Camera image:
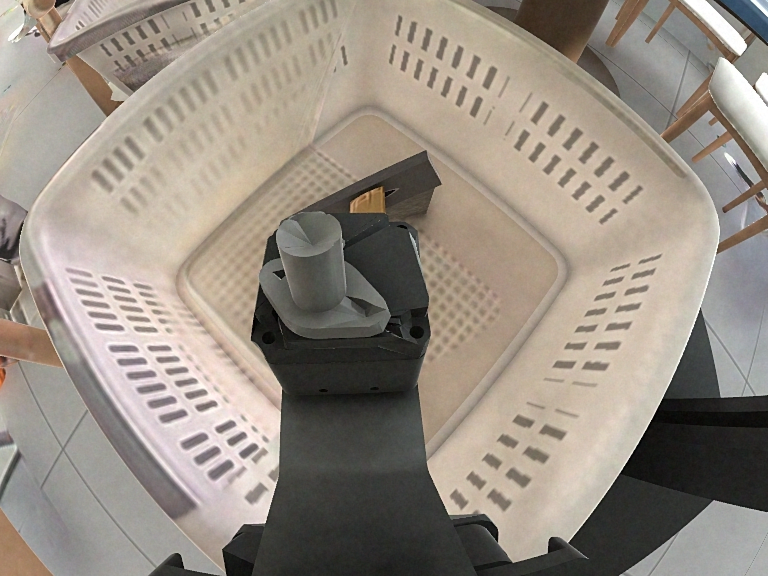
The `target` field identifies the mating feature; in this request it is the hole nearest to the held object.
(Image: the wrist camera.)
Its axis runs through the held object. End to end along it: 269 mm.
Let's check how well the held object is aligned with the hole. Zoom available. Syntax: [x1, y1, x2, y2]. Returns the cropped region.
[310, 150, 410, 250]
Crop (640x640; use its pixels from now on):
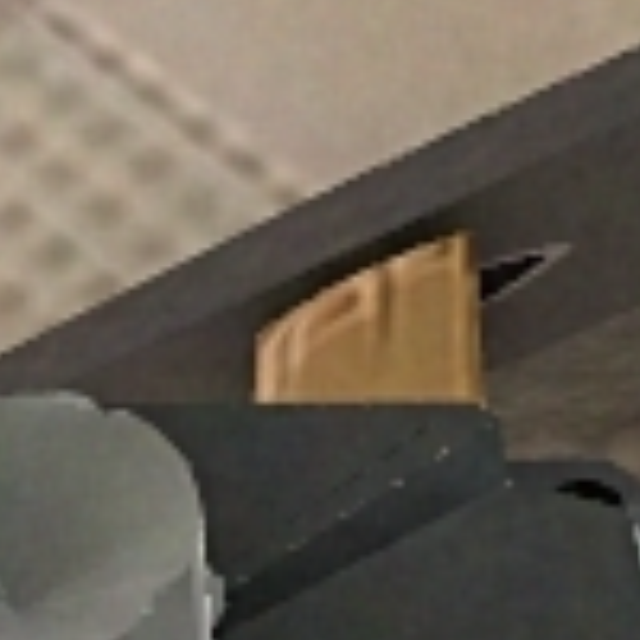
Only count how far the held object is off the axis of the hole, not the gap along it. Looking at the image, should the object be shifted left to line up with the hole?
No
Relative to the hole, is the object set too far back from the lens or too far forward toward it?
Too far forward toward the lens, 6.0 mm.
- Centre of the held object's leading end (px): (364,281)
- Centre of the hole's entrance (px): (434,304)
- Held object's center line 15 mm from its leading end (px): (363,349)
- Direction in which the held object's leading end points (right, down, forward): [-0.03, -0.77, 0.64]
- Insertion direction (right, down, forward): [-0.02, -0.80, 0.61]
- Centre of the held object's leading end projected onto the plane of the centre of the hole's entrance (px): (364,268)
